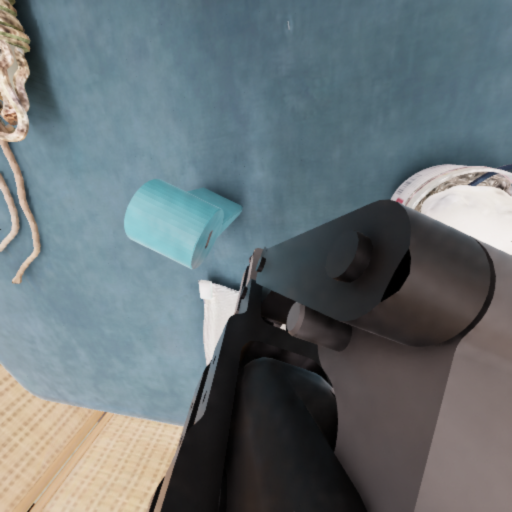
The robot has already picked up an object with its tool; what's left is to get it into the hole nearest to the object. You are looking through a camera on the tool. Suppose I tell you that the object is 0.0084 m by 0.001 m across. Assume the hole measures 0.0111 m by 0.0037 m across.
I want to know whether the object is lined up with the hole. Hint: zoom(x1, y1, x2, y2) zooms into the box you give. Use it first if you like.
zoom(180, 190, 280, 290)
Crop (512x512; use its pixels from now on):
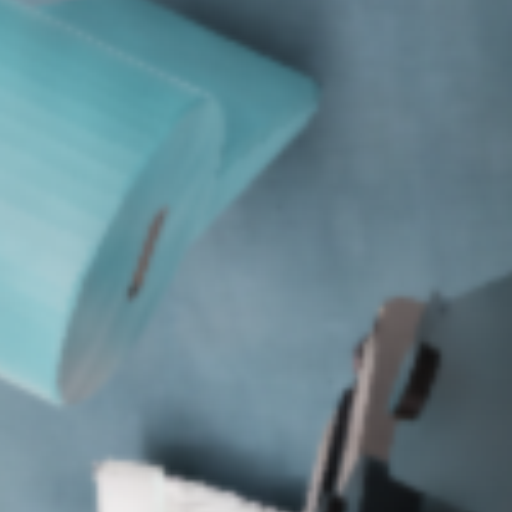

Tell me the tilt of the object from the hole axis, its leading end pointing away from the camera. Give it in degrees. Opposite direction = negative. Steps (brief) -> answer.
If it were straight, the object would be seen about 88° from end-on
It's seen about 88° from end-on
Its tail end leans 88 - 88 = 0°
=> 0

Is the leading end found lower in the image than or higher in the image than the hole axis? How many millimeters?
higher, 1.1 mm
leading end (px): (356, 347)
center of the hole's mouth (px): (146, 255)
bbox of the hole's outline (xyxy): [126, 207, 167, 302]
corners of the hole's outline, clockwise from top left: (153, 218), (167, 207), (139, 289), (126, 302)
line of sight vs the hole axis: 76°
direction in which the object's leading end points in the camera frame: [-0.90, -0.43, 0.02]
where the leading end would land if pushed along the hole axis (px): (162, 252)
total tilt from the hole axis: 1°
